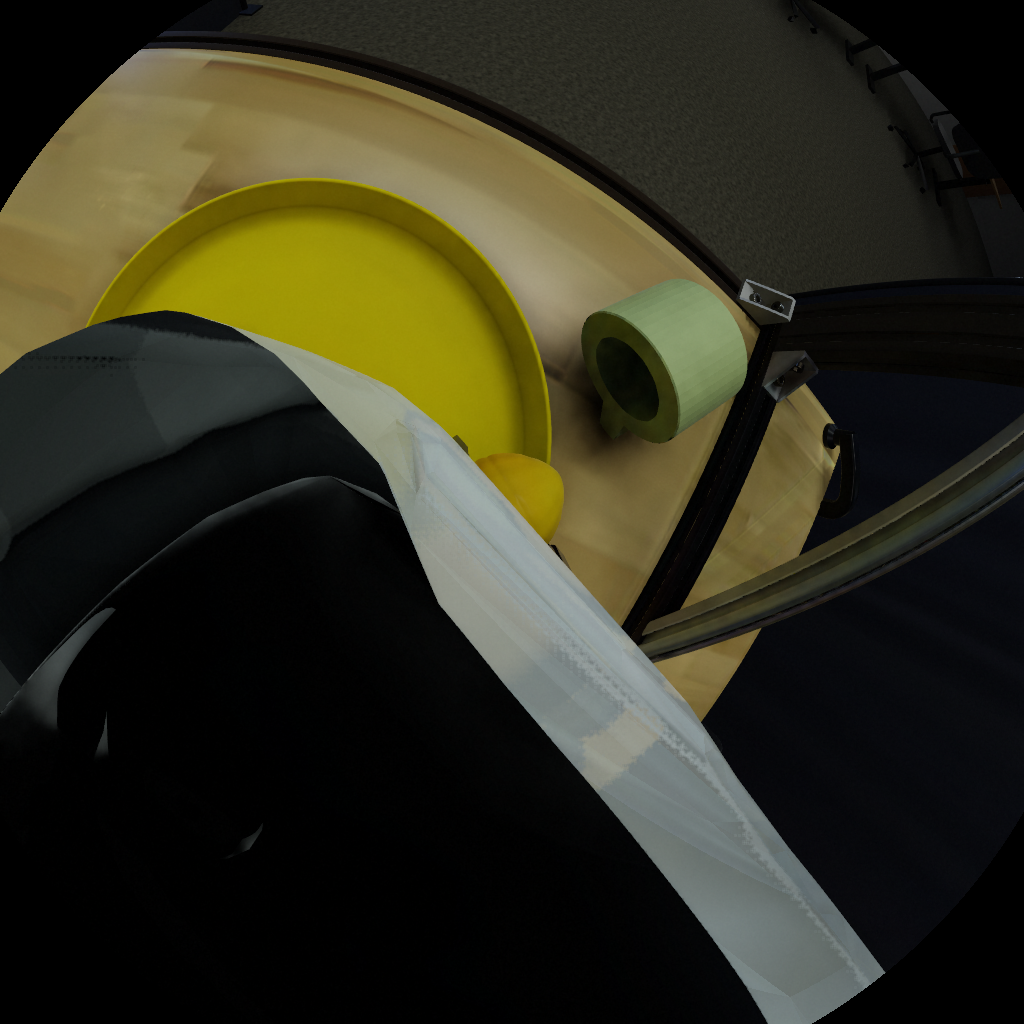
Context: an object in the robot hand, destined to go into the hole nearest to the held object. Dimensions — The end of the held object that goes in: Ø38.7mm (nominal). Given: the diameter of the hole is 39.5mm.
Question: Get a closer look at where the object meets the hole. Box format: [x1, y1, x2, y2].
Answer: [440, 130, 840, 530]
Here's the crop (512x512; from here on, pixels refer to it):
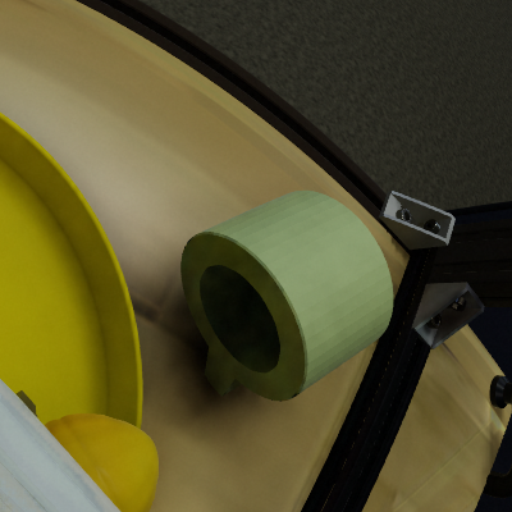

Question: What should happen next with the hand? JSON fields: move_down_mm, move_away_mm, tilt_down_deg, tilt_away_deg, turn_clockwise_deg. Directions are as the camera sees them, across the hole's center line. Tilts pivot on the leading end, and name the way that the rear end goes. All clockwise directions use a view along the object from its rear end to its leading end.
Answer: {"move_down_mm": -17.2, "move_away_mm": 17.6, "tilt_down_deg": 1, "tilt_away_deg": -4, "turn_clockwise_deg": 0}
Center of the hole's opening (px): (237, 320)
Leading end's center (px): (151, 442)
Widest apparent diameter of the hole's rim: 121 px
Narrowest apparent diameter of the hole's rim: 58 px
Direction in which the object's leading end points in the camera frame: [0.85, -0.53, 0.03]
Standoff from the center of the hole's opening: 0.0514 m
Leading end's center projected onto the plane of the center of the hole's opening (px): (291, 352)
